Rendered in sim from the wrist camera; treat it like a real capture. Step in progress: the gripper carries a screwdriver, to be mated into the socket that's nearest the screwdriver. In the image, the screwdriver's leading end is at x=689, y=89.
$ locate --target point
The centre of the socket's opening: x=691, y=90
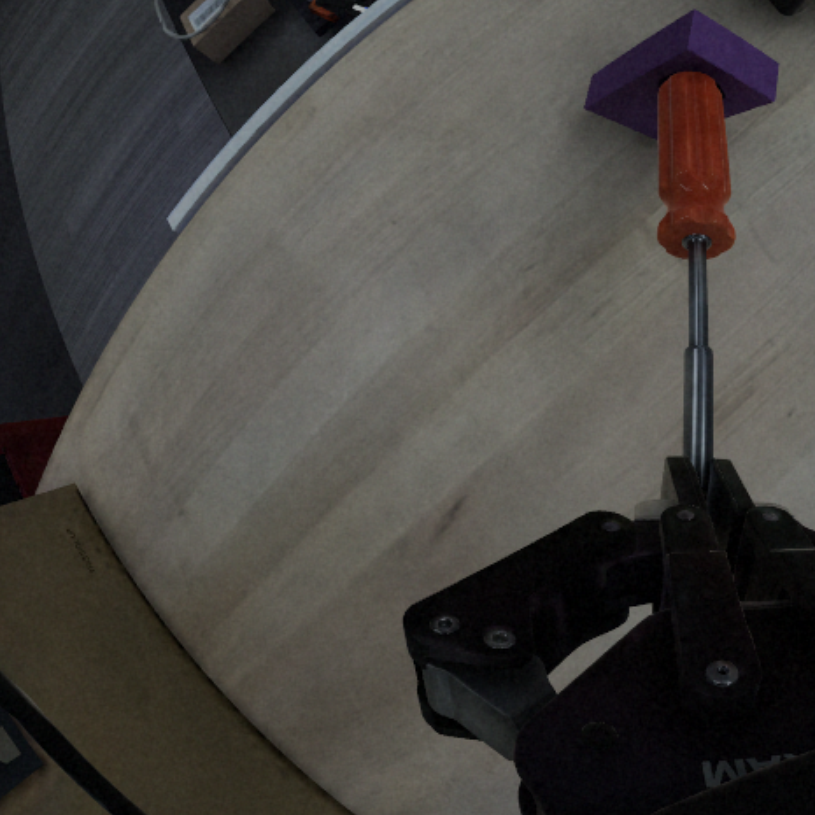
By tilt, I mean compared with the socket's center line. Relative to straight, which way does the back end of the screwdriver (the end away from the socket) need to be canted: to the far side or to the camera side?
Far side
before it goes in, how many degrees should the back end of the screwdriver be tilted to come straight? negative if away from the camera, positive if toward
-19°
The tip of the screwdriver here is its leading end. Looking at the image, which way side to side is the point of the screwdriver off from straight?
Left
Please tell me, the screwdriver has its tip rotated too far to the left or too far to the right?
Too far to the left.
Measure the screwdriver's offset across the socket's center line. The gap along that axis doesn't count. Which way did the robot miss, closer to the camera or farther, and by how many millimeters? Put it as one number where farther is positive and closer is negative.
-8 mm
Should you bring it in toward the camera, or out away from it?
Out away from it
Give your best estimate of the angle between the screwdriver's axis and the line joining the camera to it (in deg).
42°
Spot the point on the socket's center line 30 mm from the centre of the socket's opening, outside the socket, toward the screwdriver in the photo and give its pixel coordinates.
x=681, y=144
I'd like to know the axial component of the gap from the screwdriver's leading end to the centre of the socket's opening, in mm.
4 mm
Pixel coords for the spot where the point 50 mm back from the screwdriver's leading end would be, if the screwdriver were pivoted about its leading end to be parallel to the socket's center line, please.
x=671, y=186
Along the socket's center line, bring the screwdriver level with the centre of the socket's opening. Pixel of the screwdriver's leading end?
x=690, y=82
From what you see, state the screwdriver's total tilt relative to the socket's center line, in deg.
21°
